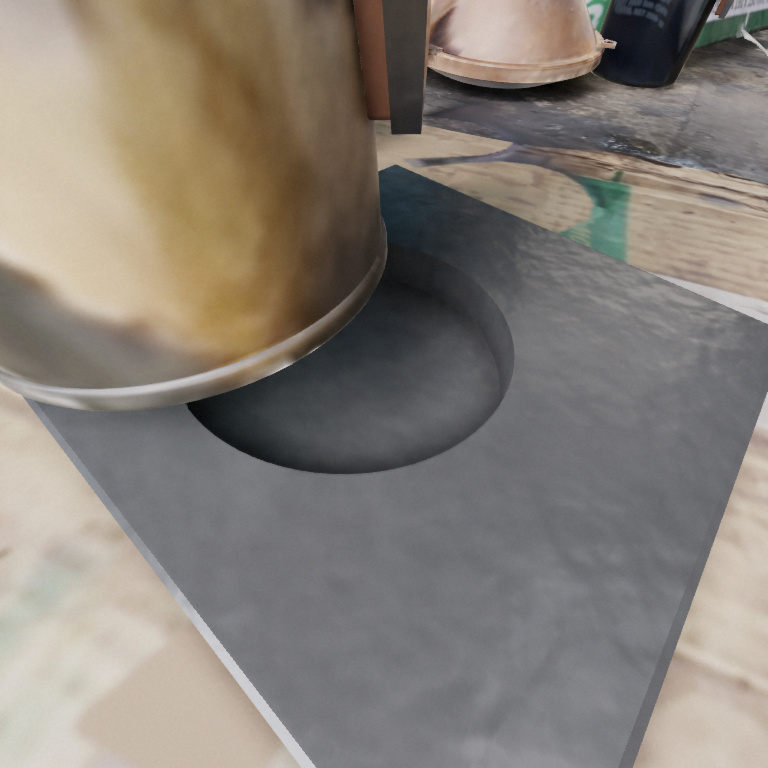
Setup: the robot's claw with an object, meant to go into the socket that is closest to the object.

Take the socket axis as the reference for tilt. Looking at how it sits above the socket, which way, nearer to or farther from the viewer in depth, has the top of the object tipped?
Away from the viewer
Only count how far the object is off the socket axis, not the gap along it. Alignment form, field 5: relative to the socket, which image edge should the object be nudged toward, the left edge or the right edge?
Right edge
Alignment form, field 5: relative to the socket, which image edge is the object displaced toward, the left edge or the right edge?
Left edge
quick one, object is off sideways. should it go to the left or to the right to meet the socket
to the right
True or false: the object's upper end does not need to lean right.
false
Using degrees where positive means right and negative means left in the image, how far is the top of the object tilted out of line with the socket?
-6°
